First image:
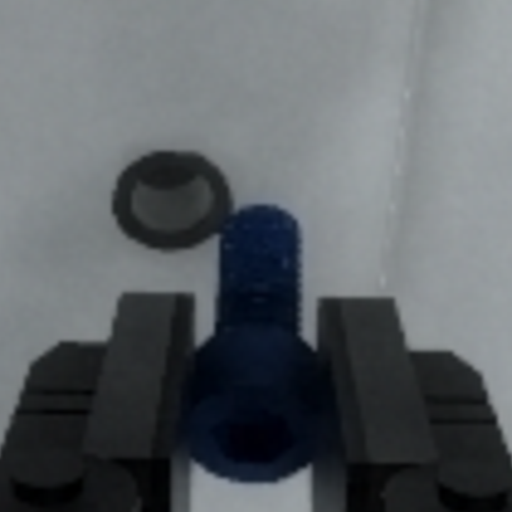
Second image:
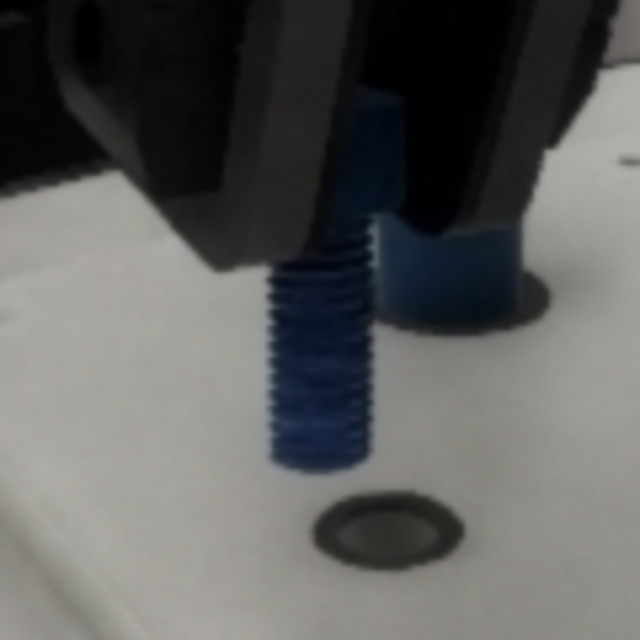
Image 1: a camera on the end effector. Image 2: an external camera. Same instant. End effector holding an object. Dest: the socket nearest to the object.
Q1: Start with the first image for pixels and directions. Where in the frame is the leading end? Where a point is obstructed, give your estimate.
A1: (260, 232)
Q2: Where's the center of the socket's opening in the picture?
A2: (172, 201)
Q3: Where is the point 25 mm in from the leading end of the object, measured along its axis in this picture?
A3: (253, 408)
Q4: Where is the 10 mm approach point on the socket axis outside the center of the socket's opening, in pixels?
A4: (178, 252)
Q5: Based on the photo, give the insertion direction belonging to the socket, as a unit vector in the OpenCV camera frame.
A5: [-0.11, -0.52, 0.85]
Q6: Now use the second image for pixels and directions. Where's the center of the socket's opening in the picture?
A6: (387, 529)
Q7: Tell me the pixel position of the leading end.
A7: (320, 457)
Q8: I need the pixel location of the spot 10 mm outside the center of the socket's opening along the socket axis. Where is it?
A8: (386, 427)
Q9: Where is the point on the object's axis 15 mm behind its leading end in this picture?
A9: (320, 272)
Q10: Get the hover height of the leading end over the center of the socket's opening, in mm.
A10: 11 mm
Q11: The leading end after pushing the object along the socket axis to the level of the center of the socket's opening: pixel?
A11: (324, 575)
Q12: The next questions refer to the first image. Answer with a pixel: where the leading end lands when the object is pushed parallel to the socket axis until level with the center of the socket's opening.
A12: (249, 176)
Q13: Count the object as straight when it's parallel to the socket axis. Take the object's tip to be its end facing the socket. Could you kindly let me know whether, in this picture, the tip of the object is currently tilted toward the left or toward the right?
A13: The tip is tilted toward the right.
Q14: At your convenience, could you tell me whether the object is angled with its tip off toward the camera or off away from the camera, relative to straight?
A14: Toward
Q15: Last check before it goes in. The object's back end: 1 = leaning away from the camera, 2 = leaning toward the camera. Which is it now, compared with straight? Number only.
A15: 1
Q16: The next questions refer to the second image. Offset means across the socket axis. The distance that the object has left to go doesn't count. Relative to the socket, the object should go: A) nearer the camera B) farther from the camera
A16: B
